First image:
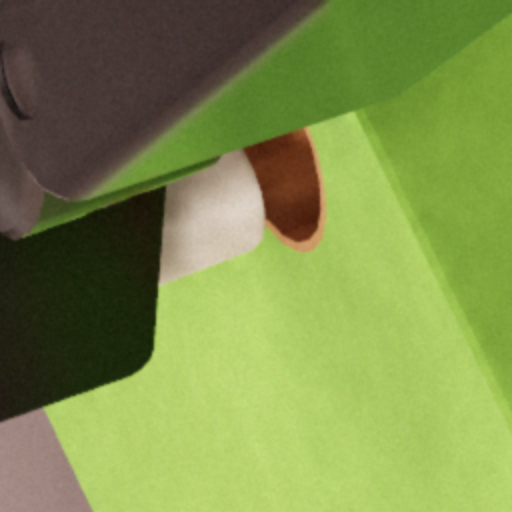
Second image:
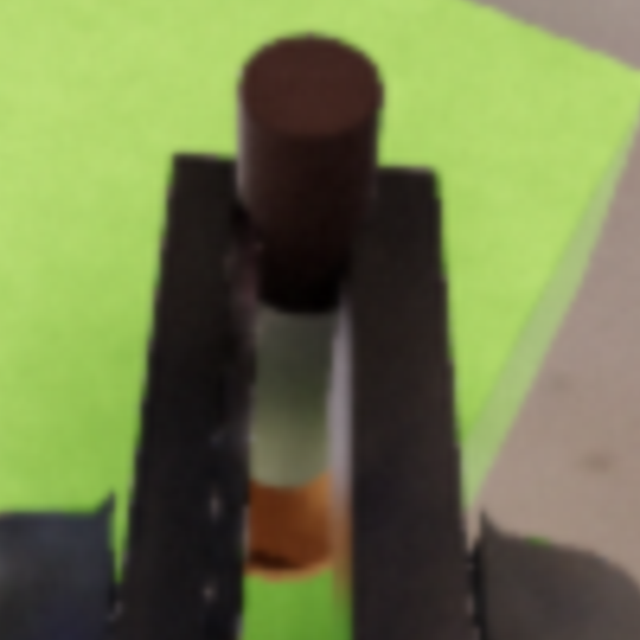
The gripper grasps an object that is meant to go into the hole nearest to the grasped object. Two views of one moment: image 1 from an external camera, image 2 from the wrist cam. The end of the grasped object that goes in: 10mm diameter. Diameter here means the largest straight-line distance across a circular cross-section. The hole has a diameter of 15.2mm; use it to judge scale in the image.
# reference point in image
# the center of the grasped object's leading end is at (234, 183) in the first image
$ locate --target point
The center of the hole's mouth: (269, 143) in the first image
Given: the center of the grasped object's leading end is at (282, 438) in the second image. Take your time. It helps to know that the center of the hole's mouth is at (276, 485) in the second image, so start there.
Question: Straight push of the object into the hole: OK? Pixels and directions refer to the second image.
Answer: Not yet. Shift the object 3 mm toward the camera. Then guide it straight in.
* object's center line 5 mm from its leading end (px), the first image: (175, 206)
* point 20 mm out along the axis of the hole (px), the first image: (27, 233)
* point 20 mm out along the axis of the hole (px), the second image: (297, 352)
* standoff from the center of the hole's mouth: 3 mm
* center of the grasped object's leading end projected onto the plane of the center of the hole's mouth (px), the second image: (279, 455)
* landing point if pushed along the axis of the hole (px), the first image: (267, 171)
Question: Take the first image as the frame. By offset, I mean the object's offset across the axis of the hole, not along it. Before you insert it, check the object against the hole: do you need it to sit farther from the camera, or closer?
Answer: Closer
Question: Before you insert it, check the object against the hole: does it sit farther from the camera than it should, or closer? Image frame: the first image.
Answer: Farther
